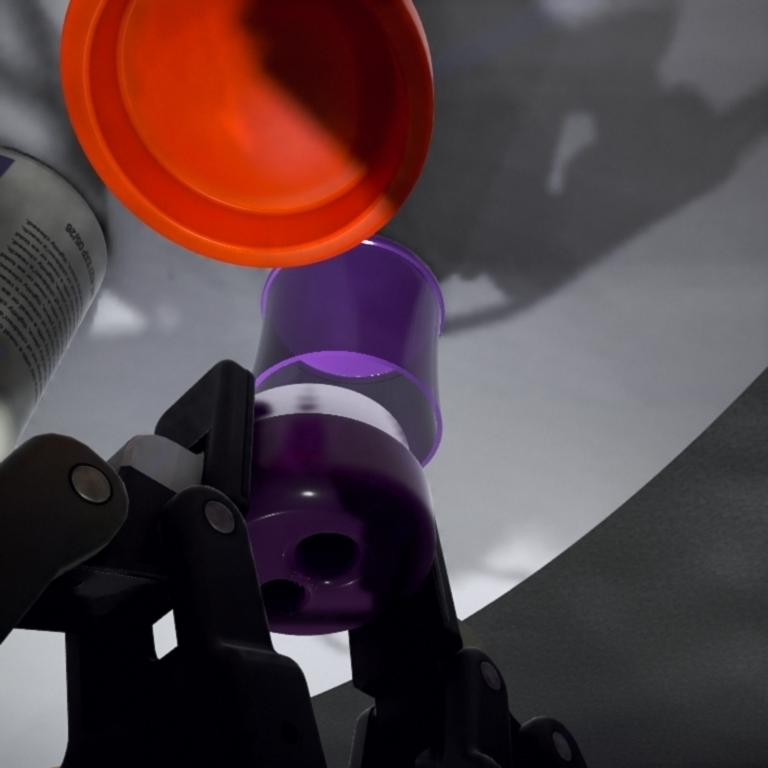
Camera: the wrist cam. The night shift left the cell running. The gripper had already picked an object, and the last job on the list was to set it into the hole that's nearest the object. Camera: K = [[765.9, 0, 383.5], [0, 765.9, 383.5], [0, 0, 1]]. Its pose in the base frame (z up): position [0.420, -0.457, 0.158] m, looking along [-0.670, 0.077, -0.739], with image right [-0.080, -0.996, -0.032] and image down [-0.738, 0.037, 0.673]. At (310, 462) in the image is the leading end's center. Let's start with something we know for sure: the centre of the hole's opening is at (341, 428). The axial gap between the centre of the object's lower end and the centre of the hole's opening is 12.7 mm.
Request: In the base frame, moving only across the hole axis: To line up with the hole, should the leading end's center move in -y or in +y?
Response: -y
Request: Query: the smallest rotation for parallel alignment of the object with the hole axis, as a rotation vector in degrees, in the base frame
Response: [-6, -4, 0]
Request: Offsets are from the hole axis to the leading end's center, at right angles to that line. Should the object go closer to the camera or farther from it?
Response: Farther
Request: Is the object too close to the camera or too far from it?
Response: Too close
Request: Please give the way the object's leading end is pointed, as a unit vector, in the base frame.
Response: [-0.07, 0.10, -0.99]
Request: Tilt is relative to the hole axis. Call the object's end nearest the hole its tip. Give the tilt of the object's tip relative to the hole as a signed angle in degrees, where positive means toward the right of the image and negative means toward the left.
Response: -5°
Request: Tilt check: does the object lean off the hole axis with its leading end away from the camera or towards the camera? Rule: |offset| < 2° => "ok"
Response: away
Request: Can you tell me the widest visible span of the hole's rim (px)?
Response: 190 px
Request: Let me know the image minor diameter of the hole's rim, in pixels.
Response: 132 px
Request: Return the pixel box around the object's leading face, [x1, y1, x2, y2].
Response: [208, 383, 408, 529]
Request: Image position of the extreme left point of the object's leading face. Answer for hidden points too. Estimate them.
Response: (208, 456)
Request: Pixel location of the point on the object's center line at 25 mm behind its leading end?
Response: (308, 561)
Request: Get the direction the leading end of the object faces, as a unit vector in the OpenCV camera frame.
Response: [-0.06, -0.61, 0.79]
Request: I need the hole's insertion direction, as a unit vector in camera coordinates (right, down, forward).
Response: [0.03, -0.67, 0.74]
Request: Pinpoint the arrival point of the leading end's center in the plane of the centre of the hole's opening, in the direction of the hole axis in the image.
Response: (316, 417)
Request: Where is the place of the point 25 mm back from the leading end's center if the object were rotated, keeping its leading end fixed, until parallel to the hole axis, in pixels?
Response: (295, 568)
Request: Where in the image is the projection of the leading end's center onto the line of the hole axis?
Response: (336, 473)
